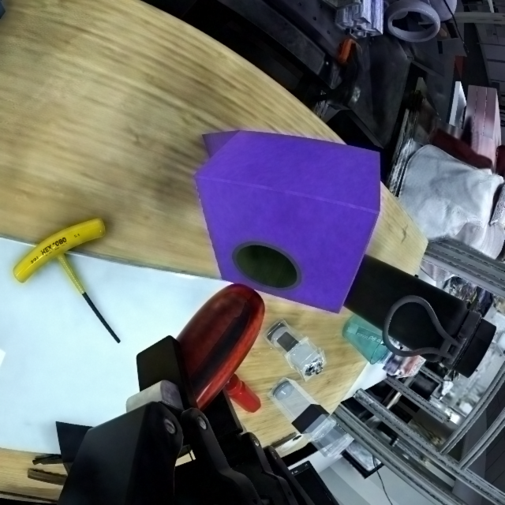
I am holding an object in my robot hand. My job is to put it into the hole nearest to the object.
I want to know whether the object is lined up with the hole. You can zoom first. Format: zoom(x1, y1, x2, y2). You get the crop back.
zoom(130, 200, 360, 430)
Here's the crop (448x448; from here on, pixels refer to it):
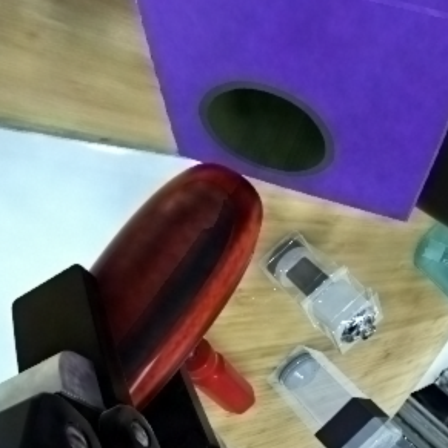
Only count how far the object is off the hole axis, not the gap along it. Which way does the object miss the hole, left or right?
left
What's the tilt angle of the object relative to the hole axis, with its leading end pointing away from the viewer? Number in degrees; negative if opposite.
-3
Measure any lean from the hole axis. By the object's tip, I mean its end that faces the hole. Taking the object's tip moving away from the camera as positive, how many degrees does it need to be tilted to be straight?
3°
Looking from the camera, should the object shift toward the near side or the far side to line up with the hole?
Near side
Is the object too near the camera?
No
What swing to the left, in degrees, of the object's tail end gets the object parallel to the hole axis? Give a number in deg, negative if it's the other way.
-9
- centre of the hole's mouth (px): (265, 133)
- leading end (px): (235, 180)
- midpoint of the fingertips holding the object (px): (101, 322)
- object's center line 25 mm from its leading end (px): (184, 250)
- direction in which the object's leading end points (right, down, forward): [0.53, -0.67, 0.52]
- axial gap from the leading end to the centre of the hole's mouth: 14.5 mm
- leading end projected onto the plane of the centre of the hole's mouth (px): (254, 140)
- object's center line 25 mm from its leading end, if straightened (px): (198, 257)
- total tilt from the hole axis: 10°
